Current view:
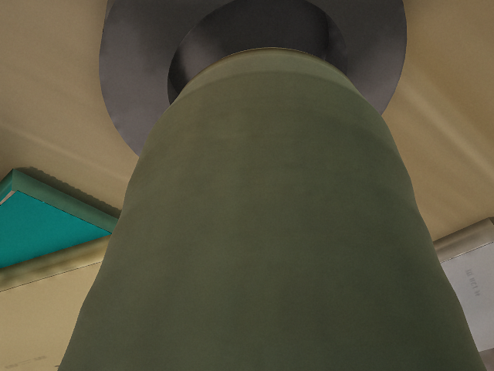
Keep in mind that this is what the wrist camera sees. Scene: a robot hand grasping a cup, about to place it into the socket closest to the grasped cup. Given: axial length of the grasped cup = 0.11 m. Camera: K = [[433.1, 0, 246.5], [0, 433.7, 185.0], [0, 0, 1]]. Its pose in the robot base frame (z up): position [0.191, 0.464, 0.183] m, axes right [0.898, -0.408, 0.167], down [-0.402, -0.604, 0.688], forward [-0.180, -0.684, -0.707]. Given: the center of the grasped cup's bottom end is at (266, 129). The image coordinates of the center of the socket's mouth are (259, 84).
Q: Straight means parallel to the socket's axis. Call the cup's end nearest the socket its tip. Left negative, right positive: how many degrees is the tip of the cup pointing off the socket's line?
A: 11°

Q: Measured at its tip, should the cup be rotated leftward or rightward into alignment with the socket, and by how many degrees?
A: Leftward, 11°

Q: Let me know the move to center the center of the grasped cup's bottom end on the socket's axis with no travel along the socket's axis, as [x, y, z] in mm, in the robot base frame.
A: [1.8, -8.7, 0.0]

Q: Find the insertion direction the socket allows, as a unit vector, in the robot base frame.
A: [0.00, 0.00, -1.00]

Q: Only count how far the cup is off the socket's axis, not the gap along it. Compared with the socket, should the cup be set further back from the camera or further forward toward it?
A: Further back

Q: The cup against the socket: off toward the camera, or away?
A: toward the camera
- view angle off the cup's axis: 38 deg
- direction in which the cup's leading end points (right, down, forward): [0.03, -0.71, 0.71]
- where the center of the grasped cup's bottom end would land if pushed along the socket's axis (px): (246, 70)
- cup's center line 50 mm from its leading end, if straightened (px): (305, 248)
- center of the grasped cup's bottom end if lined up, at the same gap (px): (280, 144)
